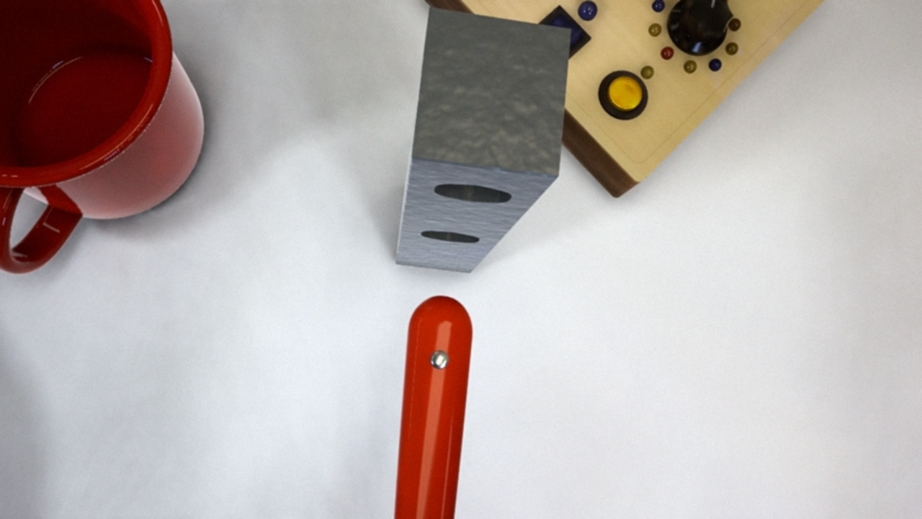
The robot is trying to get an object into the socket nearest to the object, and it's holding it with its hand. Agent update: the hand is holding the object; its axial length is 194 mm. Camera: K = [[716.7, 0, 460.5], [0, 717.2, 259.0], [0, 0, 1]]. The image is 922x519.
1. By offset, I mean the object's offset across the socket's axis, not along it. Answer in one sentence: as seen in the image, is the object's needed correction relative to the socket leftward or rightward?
Its needed correction is rightward.

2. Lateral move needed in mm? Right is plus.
5 mm

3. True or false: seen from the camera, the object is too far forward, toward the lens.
False

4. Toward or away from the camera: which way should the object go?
Toward the camera
